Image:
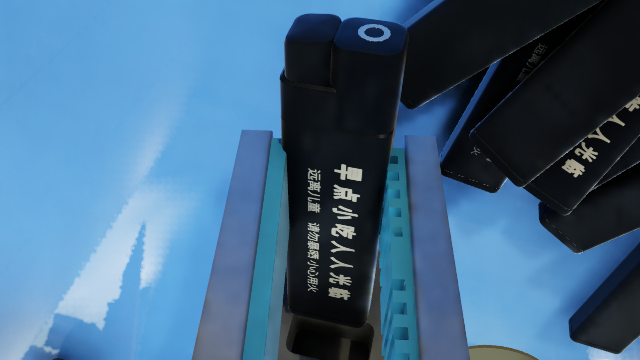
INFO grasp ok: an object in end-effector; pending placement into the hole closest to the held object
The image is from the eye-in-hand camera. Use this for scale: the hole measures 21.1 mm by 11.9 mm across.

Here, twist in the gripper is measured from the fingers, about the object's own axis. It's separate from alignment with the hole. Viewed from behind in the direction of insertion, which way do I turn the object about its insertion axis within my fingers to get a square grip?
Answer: Anticlockwise
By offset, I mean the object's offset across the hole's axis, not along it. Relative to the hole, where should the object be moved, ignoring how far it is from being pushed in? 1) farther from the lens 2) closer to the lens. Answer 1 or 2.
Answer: 2
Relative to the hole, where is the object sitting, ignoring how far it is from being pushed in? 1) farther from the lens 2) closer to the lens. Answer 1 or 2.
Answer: 1
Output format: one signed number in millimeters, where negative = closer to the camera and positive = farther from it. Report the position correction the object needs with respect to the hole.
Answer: -7.4
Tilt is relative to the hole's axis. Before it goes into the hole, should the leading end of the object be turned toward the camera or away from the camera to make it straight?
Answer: away
